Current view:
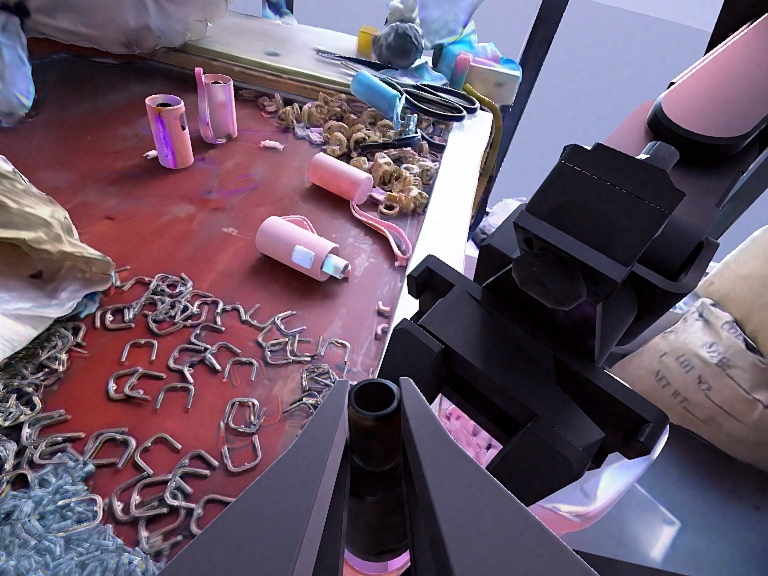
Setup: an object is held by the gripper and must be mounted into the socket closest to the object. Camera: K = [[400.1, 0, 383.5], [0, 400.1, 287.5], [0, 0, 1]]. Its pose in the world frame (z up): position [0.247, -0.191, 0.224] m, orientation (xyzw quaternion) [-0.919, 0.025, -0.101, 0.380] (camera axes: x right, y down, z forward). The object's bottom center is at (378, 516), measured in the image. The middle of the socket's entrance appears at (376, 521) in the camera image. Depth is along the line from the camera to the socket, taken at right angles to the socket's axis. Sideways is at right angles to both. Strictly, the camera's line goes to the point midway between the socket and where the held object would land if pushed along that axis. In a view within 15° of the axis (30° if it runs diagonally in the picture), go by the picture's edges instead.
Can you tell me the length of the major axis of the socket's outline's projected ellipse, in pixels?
96

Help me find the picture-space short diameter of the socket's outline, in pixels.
83

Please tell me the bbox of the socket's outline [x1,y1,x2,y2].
[334, 477, 418, 572]

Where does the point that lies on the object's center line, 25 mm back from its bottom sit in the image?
(376, 466)

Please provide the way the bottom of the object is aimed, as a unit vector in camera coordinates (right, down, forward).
[0.01, 0.86, 0.51]

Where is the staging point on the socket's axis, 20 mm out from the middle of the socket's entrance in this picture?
(387, 501)

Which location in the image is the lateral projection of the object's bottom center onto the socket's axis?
(379, 516)

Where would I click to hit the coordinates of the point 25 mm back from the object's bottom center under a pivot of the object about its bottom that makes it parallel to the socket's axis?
(392, 488)

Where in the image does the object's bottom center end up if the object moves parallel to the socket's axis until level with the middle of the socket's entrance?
(375, 521)

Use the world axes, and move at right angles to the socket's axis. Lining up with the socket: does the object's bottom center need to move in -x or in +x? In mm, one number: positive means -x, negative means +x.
-0.4

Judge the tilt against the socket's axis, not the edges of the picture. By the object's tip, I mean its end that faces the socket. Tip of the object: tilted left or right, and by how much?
Right by 15.4°

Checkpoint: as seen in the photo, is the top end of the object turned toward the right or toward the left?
left

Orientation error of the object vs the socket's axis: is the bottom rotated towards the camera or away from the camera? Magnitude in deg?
7.6 deg towards

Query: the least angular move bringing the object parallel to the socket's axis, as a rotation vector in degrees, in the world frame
[15, 8, 0]
